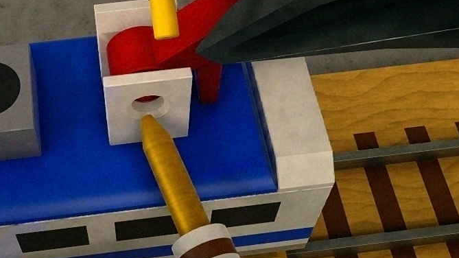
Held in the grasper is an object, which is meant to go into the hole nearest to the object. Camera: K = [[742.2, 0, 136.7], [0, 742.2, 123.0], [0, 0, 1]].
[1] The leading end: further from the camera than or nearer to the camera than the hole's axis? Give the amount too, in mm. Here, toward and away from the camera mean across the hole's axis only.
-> 2.9 mm further

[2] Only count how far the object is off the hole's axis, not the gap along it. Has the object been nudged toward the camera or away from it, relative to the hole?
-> Away from it

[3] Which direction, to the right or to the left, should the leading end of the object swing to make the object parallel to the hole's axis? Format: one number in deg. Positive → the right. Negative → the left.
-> 13

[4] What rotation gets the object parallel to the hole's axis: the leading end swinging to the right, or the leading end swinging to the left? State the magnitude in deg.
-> 13 deg right

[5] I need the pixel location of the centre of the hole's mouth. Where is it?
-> (148, 107)

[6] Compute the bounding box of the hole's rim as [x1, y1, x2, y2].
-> [129, 96, 167, 117]

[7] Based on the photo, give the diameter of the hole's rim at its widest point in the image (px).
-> 38

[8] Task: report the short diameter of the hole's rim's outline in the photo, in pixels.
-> 20

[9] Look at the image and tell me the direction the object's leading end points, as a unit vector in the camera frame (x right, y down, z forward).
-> [-0.34, -0.81, 0.48]

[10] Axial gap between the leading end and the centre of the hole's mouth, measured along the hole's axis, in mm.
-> 1.4 mm

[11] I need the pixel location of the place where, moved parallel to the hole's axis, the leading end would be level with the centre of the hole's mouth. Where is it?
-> (145, 113)
